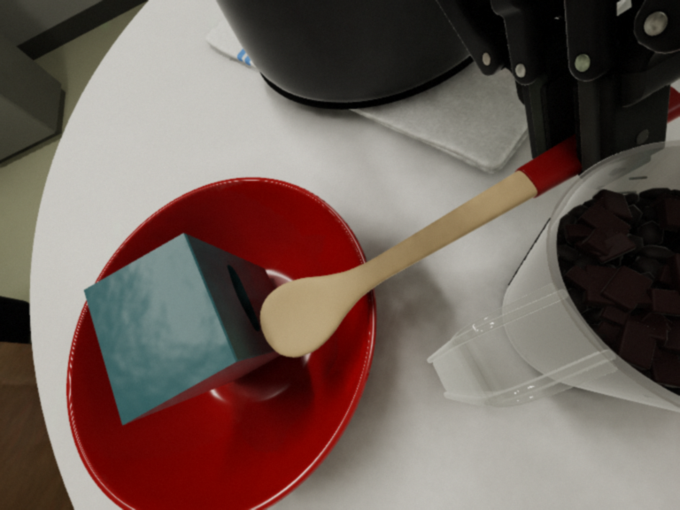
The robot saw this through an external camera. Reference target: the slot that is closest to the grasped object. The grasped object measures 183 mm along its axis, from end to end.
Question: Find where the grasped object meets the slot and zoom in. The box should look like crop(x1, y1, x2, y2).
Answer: crop(190, 160, 530, 500)
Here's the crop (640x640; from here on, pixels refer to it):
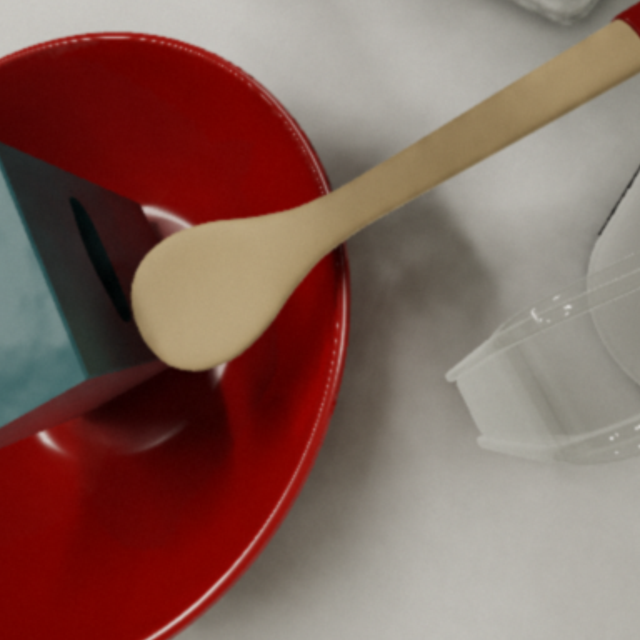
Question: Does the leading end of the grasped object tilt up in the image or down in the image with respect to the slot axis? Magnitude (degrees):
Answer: Down, 1°
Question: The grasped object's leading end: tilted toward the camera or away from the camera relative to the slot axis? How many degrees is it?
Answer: Away, 1°
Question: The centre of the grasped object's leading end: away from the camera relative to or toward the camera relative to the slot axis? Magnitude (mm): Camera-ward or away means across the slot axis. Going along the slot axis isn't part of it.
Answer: Toward, 15.6 mm
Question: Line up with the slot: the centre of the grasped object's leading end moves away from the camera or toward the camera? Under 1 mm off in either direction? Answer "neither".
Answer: Away
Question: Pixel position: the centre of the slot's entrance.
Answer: x=99, y=257
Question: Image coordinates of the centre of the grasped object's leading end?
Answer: x=141, y=330
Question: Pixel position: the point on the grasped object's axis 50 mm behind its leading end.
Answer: x=343, y=212
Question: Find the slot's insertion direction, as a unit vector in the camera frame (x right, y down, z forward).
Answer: [-0.87, 0.49, 0.02]
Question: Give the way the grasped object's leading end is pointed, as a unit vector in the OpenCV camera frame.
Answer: [-0.86, 0.51, 0.03]
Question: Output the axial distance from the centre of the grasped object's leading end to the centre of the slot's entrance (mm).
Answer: 6.4 mm
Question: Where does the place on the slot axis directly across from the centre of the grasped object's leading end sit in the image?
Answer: x=122, y=244
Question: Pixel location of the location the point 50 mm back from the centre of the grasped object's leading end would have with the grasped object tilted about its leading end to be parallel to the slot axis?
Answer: x=345, y=216
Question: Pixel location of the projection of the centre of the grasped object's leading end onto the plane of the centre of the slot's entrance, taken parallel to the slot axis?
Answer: x=116, y=344
